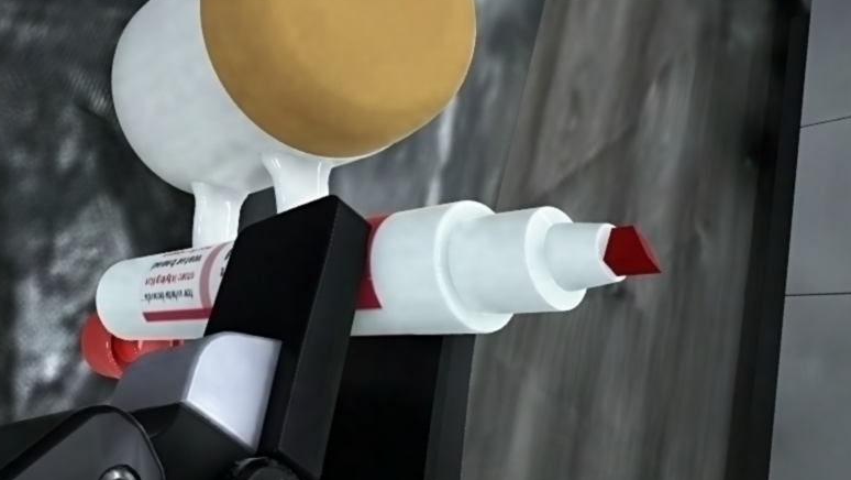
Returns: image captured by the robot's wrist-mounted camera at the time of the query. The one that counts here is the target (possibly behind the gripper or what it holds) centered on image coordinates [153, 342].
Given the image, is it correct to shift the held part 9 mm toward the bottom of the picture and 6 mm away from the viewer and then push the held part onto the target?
Not yet. Tilt the held part's back end 9.9° toward the viewer, pivoting on its leading end. Then make that move, and guide it straight on.
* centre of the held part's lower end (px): (129, 299)
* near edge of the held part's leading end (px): (94, 299)
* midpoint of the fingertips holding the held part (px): (356, 270)
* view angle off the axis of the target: 21.1°
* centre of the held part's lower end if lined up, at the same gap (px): (156, 343)
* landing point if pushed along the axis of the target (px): (126, 299)
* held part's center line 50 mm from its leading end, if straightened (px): (230, 292)
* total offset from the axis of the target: 11 mm
